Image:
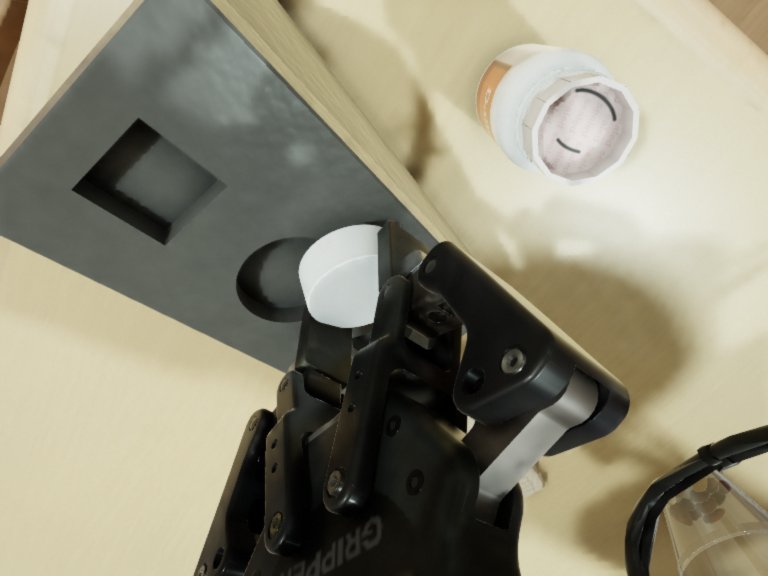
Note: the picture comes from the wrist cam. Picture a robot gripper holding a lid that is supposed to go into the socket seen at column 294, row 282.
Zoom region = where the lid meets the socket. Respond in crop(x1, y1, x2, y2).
crop(140, 50, 540, 450)
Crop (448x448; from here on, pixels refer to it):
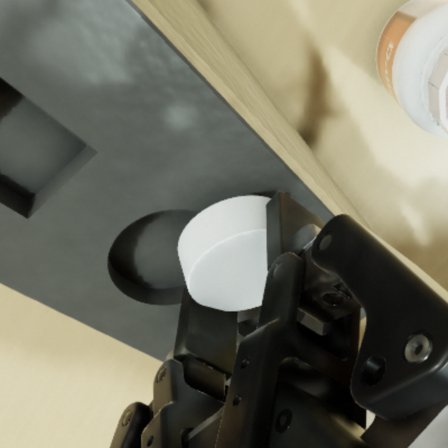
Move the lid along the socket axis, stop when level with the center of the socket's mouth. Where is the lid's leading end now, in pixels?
[232, 227]
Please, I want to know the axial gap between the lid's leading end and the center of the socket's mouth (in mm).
7.6
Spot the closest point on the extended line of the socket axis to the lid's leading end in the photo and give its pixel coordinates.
[175, 273]
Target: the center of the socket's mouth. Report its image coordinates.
[172, 260]
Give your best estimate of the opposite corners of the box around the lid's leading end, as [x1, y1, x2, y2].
[177, 194, 294, 278]
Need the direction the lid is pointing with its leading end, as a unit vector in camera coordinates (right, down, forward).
[-0.30, -0.75, 0.59]
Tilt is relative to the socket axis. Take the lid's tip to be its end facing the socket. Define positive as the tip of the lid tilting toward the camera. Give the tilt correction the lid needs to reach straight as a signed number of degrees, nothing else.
-9
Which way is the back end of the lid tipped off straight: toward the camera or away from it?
The back end is tipped away from the camera.
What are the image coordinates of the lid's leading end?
[237, 239]
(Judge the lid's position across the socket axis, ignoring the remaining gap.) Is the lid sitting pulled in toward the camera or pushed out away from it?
Pulled in toward the camera, 7.7 mm.
